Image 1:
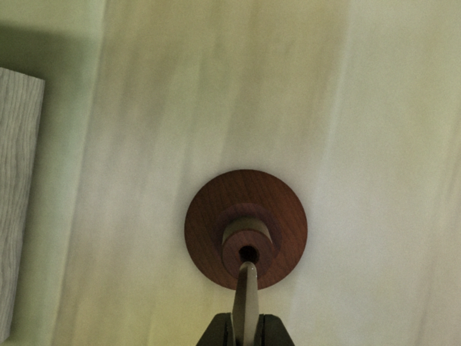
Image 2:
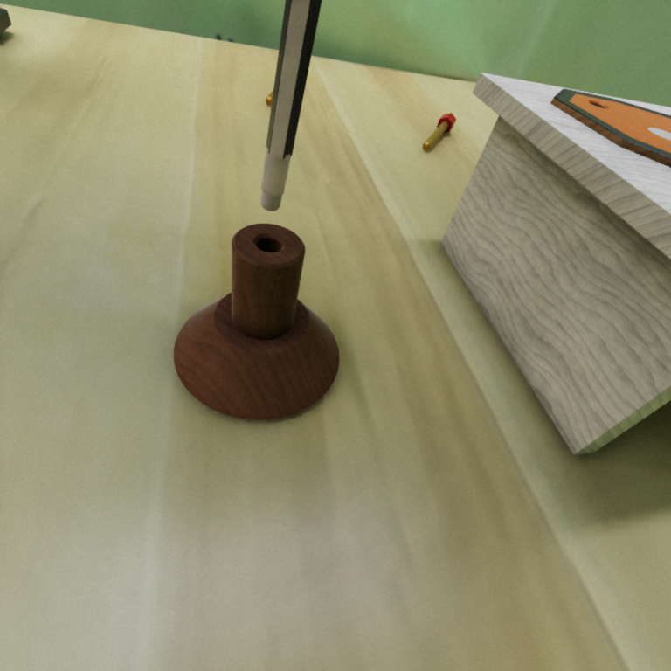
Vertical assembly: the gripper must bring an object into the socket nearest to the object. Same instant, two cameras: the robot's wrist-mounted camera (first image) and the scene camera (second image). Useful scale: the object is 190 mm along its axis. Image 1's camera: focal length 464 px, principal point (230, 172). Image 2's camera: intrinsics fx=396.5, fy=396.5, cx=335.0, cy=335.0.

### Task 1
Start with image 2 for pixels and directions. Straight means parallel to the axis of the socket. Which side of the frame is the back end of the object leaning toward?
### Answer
Right

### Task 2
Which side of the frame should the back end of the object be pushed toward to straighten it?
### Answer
Left

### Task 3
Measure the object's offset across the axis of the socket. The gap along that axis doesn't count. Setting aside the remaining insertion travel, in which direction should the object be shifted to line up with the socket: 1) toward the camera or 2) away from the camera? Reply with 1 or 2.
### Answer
1

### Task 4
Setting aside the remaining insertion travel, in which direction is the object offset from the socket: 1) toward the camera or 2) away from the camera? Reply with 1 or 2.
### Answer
2

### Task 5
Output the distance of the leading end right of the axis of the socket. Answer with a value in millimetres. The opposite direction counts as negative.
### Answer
-0.8

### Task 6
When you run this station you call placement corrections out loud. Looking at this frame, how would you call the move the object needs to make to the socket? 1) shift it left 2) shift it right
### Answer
2

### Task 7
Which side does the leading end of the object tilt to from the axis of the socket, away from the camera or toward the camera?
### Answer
Away
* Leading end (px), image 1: (248, 268)
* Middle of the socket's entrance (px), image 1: (247, 255)
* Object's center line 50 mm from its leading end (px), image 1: (247, 290)
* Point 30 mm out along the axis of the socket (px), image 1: (249, 273)
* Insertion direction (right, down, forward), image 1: [0.02, -0.08, 1.00]
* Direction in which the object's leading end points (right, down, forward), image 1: [0.04, 0.06, 1.00]
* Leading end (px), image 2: (269, 206)
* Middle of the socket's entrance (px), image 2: (269, 242)
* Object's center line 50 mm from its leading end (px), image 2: (298, 33)
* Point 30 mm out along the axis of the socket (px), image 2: (276, 159)
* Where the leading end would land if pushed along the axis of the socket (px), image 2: (267, 237)
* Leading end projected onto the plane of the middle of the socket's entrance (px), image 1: (247, 261)

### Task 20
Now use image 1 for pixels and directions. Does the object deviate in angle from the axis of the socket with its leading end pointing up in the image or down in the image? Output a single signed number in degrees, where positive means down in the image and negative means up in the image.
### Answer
8

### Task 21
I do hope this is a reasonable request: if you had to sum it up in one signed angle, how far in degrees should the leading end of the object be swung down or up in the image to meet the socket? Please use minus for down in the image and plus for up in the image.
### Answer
+8°
